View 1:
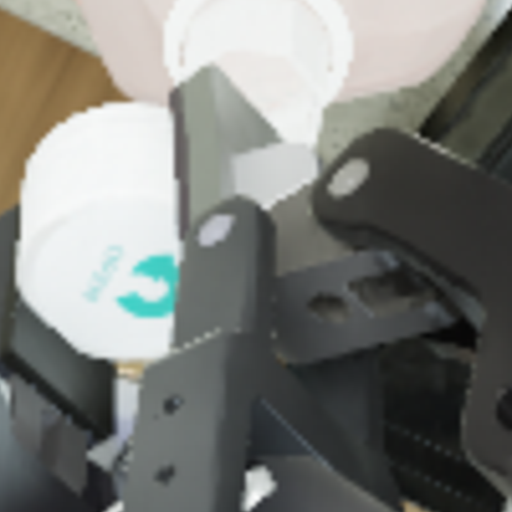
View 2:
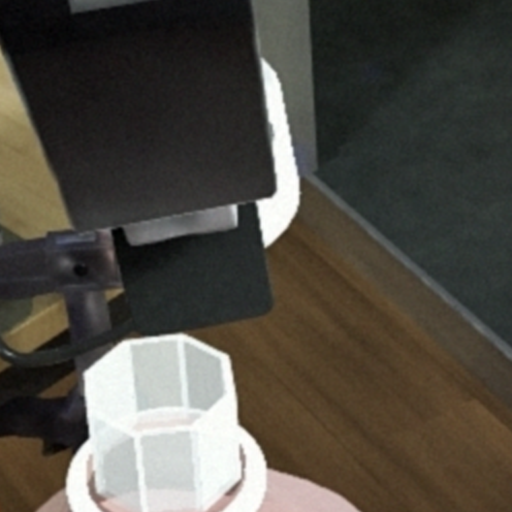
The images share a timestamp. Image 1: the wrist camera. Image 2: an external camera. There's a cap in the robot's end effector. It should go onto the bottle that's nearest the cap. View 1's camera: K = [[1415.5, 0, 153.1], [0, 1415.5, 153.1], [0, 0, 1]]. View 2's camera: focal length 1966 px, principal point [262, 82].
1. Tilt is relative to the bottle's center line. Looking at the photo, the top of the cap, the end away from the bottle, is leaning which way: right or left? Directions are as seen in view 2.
left
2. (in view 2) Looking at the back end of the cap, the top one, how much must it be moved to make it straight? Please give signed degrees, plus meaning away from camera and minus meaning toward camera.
+7°
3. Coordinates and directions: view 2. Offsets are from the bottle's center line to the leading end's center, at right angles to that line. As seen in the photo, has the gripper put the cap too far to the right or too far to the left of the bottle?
It has put it too far to the right.
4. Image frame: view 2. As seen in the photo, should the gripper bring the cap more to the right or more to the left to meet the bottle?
It should bring it more to the left.
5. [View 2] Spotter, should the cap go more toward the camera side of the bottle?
Yes
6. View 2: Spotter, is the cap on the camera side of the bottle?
No
